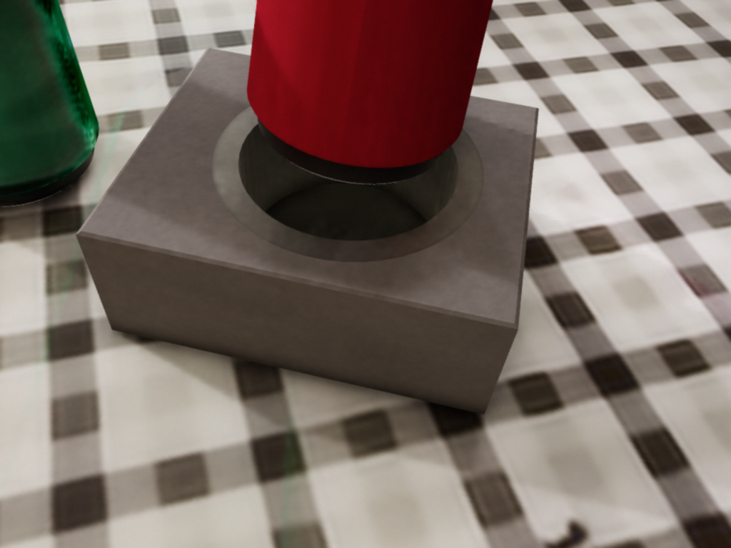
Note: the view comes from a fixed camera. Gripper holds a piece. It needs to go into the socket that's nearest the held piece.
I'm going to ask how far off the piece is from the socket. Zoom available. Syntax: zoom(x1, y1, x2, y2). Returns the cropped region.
zoom(140, 0, 560, 420)
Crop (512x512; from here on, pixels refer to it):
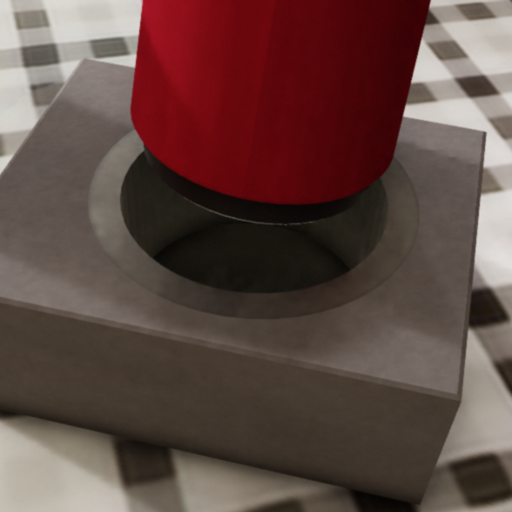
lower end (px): (258, 157)
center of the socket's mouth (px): (255, 195)
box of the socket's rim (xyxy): [120, 116, 388, 293]
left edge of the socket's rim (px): (121, 187)
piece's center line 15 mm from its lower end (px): (270, 87)
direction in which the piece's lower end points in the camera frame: [-0.16, 0.71, 0.69]
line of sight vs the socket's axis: 50 degrees
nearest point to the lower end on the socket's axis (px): (256, 179)
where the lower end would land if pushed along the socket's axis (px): (257, 173)

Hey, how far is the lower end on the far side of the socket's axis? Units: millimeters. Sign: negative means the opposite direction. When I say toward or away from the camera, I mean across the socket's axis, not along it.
+6.8

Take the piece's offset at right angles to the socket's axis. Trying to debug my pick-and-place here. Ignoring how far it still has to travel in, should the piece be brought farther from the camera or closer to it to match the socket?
Closer

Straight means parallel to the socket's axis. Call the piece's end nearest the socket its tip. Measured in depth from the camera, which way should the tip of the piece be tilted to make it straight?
Away from the camera

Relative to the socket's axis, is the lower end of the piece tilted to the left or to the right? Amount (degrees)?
6 degrees left
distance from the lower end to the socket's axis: 6.8 mm
